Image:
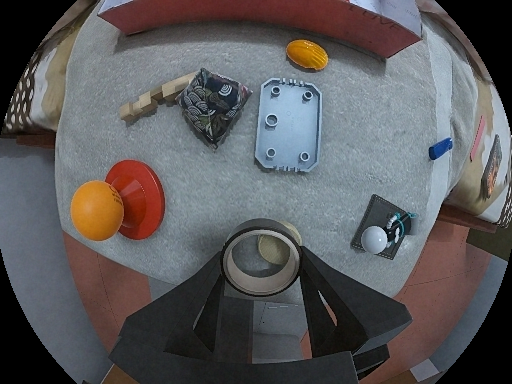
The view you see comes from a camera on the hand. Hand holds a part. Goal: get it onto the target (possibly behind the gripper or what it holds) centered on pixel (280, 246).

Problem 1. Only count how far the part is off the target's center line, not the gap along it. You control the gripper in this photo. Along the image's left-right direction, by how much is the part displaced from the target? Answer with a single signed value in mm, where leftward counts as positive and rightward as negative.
+13.9 mm
